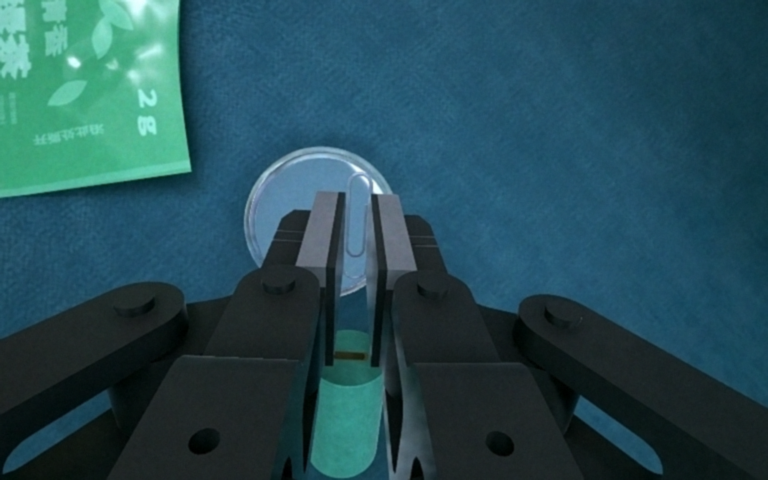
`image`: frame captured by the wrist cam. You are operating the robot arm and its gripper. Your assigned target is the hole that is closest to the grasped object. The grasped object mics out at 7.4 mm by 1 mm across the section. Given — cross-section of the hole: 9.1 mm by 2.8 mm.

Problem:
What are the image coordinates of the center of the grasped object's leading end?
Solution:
(354,279)

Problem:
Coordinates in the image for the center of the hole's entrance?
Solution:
(348,355)

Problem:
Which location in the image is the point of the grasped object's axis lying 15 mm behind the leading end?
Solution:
(356,223)

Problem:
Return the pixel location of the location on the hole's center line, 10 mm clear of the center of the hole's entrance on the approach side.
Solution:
(350,328)

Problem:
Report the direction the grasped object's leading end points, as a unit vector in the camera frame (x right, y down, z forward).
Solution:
[-0.06, 0.97, 0.25]

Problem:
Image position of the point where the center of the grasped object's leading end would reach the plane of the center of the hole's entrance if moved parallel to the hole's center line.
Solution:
(348,354)

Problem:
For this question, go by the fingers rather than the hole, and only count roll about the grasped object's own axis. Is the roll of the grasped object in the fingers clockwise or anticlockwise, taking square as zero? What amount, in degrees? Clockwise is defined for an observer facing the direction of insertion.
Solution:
3° anticlockwise

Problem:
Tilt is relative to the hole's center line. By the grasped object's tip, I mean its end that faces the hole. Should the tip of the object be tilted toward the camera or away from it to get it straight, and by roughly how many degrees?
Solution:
Away from the camera, 14°

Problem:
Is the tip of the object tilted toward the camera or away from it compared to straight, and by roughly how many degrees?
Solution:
Toward the camera, 14°

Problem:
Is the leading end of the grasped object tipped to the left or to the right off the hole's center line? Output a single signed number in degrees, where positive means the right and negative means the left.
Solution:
+2

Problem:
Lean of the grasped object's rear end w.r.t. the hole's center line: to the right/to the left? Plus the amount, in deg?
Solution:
2° left

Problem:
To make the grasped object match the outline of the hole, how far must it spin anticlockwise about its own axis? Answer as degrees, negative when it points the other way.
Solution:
-3

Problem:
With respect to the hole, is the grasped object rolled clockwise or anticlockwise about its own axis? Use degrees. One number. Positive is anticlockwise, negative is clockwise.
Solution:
+3

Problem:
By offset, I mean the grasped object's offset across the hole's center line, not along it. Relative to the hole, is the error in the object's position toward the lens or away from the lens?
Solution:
Away from the lens

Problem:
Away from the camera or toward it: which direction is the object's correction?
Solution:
Toward the camera.

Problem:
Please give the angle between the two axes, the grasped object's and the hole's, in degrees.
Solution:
14
